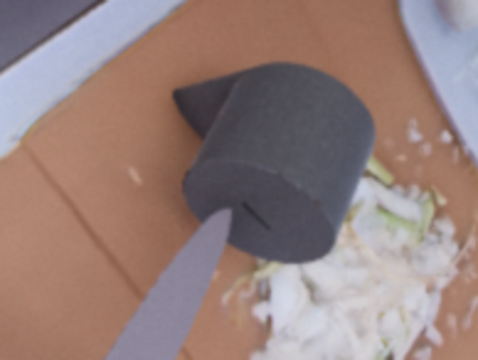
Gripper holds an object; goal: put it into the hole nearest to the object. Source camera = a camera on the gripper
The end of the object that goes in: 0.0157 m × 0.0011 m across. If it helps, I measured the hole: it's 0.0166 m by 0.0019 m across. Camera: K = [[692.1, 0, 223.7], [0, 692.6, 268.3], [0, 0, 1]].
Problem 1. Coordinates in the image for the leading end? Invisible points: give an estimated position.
(229, 209)

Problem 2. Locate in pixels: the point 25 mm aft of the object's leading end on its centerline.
(203, 253)

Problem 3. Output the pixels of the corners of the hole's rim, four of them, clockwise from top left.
(241, 203), (244, 202), (271, 229), (268, 229)

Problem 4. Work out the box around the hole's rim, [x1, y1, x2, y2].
[241, 202, 271, 229]

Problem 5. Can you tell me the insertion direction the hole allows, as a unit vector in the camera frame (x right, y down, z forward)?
[0.39, -0.81, 0.44]

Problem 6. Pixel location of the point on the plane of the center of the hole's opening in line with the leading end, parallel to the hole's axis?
(233, 202)

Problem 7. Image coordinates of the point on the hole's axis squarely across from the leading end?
(253, 223)

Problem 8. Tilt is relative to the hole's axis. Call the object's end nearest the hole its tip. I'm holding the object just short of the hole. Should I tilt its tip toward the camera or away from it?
Toward the camera.

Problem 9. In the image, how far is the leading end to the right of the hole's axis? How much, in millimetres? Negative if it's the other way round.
-10.6

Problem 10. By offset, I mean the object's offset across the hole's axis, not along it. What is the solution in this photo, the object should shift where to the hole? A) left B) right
B

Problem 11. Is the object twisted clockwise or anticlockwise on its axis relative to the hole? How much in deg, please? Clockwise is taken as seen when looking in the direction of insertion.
Hard to tell from this view: somewhere between 26 degrees clockwise and 2 degrees anticlockwise. A closer look or another angle would help.

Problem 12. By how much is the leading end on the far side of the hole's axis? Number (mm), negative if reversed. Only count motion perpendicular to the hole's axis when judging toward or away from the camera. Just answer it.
-1.7
